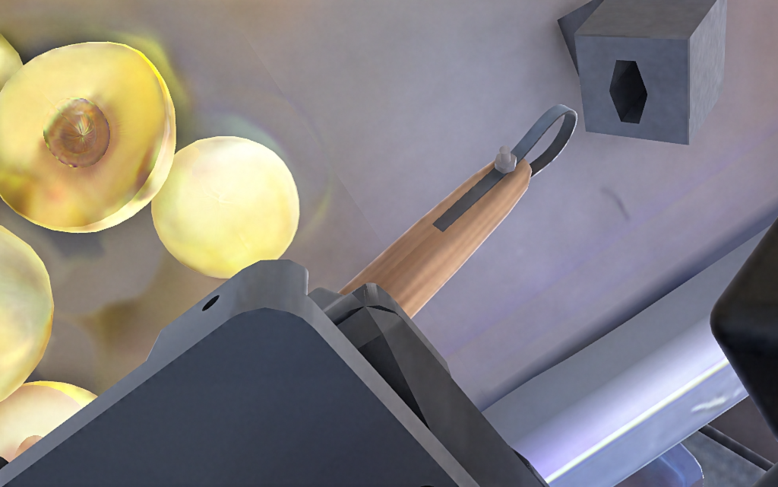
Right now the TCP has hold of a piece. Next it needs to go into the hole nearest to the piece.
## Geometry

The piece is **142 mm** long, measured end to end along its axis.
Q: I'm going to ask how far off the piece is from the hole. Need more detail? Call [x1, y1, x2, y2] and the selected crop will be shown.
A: [370, 10, 670, 310]
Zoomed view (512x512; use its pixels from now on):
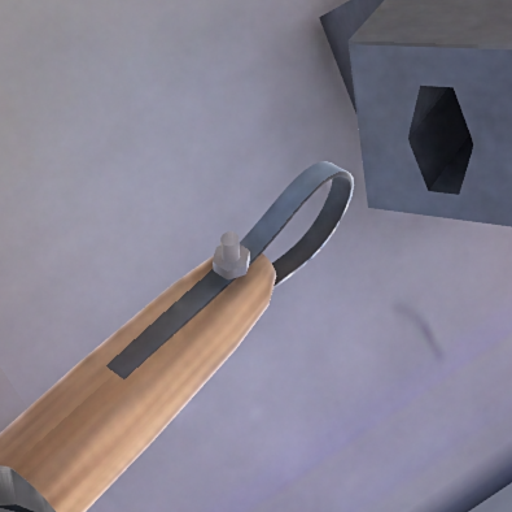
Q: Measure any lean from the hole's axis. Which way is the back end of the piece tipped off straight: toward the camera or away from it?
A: The back end is tipped away from the camera.
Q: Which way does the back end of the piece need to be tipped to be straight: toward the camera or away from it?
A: The back end needs to be tipped toward the camera.
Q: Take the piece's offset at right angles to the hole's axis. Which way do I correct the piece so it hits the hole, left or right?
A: right
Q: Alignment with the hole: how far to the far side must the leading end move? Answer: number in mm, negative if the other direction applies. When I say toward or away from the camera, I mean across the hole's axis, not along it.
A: 3
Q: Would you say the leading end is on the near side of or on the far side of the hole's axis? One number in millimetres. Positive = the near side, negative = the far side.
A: 3
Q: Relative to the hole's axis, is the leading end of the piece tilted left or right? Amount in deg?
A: 7 deg right
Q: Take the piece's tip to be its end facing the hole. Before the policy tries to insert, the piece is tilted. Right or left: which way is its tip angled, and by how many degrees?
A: Right, 7 degrees
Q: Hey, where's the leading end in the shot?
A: (344, 180)
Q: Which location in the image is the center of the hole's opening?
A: (440, 141)
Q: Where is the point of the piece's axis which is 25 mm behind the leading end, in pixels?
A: (252, 269)
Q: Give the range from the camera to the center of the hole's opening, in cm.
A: 22.4 cm
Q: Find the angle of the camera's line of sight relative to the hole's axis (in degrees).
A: 39
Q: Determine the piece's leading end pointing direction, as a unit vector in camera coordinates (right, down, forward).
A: [0.71, -0.67, 0.23]
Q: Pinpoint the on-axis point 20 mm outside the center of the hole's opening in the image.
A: (394, 201)
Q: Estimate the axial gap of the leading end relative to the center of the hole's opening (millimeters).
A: 26
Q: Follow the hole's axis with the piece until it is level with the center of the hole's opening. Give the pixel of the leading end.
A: (406, 103)
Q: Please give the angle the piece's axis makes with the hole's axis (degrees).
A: 15
